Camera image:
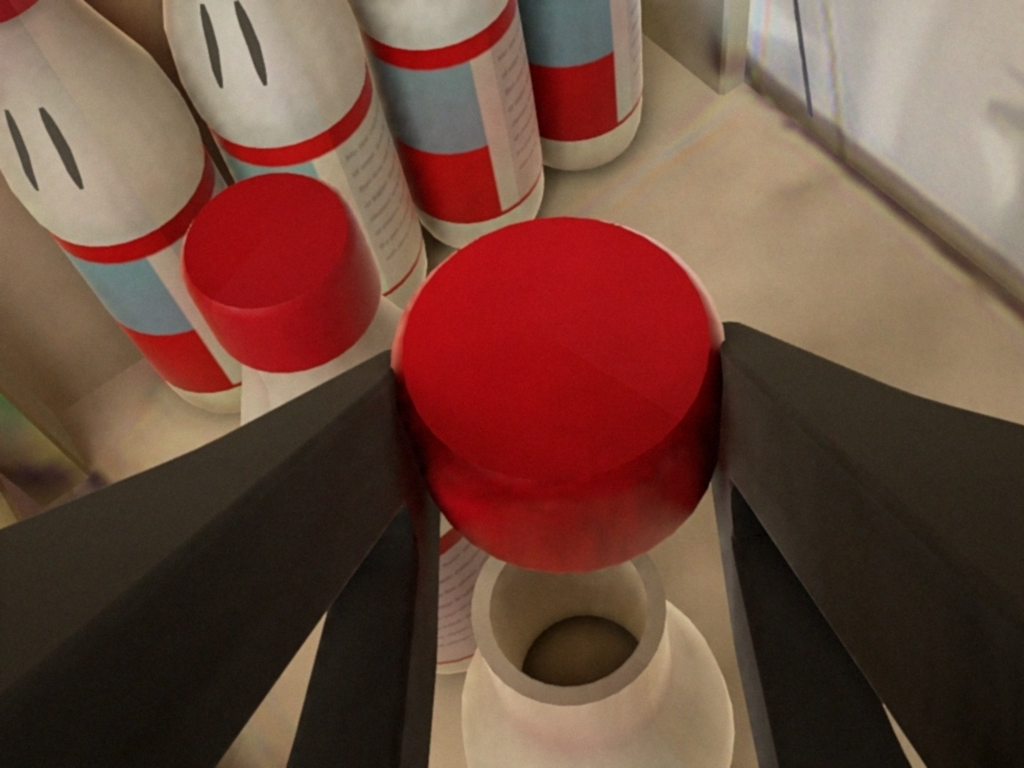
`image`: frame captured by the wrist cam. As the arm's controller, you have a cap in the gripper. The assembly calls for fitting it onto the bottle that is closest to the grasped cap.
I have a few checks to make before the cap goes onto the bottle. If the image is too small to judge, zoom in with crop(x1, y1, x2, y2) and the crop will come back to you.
crop(170, 158, 780, 768)
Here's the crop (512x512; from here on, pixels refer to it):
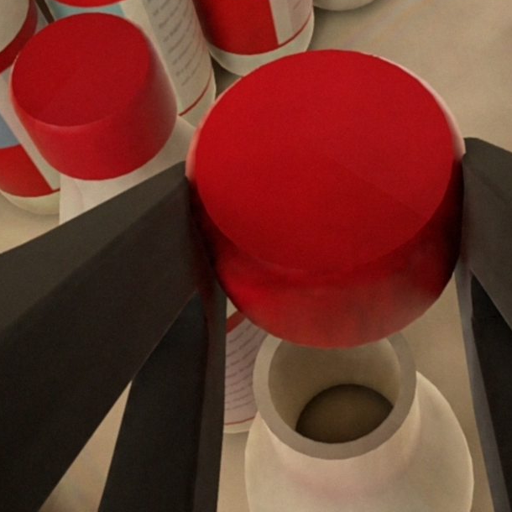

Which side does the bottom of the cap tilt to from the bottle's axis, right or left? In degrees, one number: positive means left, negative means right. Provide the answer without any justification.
+1

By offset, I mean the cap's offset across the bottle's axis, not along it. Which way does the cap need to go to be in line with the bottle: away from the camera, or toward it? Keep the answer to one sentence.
It needs to go toward the camera.

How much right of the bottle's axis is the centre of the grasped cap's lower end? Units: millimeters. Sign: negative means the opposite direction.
+3.4

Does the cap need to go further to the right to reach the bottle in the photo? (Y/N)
N
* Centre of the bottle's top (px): (333, 377)
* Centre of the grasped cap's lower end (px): (333, 228)
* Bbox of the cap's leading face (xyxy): [208, 122, 462, 349]
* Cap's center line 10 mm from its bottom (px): (326, 178)
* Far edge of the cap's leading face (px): (310, 124)
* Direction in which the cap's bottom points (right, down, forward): [0.11, 0.49, 0.87]
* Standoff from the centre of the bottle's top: 35.0 mm
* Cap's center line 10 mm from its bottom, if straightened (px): (325, 178)
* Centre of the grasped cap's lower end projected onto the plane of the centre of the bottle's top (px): (354, 348)
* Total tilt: 1 degree
